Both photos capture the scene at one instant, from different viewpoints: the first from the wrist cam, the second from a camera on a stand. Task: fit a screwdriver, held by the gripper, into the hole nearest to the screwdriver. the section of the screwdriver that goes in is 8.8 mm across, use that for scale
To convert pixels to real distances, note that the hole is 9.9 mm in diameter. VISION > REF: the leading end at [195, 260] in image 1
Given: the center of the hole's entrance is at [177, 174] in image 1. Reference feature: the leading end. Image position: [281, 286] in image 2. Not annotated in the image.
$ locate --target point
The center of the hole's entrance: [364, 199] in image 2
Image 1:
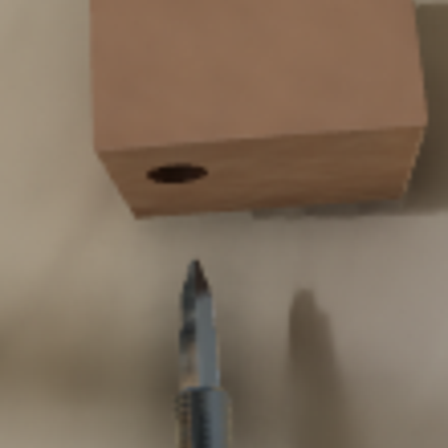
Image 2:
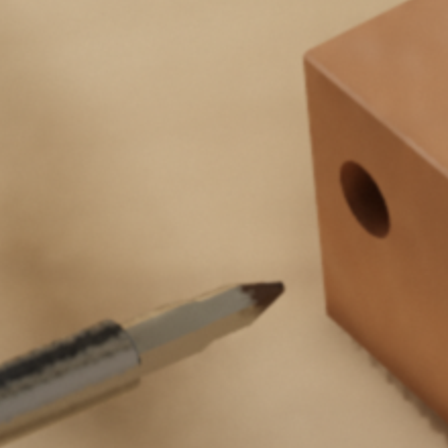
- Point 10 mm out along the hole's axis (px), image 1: [180, 234]
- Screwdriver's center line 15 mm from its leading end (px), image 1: [199, 351]
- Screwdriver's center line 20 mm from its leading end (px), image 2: [135, 348]
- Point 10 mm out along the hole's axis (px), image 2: [294, 236]
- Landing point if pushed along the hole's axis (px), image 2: [376, 237]
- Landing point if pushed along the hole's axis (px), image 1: [190, 181]

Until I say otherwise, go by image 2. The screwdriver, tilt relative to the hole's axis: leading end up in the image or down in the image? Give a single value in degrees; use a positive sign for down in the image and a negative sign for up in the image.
4

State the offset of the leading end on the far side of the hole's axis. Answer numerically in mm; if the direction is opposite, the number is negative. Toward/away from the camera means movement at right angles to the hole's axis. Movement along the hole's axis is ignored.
2

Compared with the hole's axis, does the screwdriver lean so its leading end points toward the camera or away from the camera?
Away
